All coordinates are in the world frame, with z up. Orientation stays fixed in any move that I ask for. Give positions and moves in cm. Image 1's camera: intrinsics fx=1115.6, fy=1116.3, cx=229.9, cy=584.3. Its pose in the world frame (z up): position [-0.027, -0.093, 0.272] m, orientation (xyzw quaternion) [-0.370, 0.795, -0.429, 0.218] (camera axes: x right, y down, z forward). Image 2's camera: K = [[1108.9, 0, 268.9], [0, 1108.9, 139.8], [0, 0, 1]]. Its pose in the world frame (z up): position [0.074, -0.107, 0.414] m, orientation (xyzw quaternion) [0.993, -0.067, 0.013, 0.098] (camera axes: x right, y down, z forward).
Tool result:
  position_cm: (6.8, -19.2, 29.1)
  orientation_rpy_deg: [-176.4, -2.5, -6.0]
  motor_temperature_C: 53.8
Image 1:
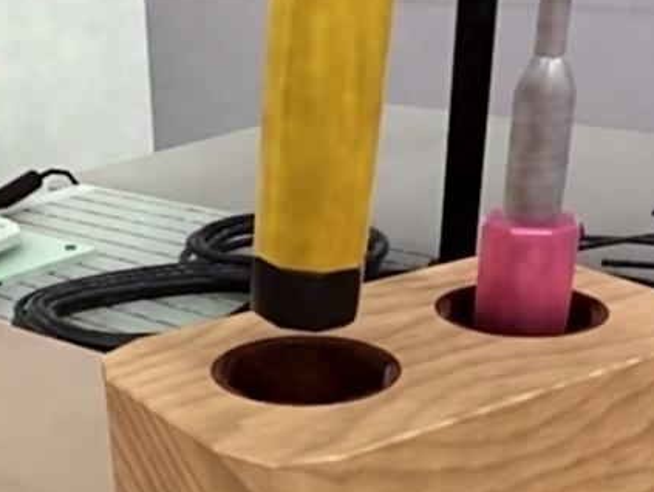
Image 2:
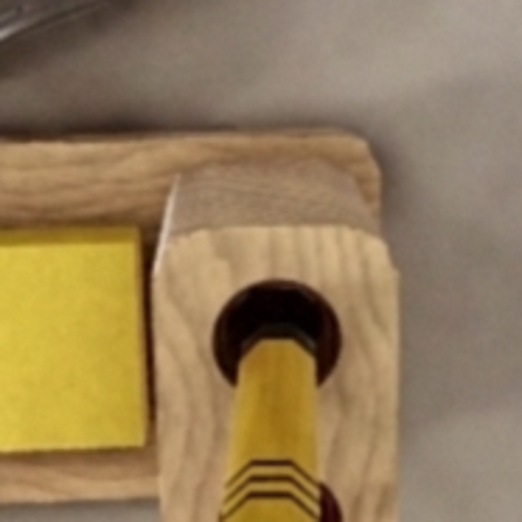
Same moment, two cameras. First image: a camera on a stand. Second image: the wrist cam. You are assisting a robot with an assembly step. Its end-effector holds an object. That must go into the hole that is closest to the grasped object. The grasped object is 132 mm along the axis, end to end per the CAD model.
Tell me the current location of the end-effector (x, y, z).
(6.8, -19.2, 29.1)

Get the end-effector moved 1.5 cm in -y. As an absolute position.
(6.8, -20.7, 29.1)
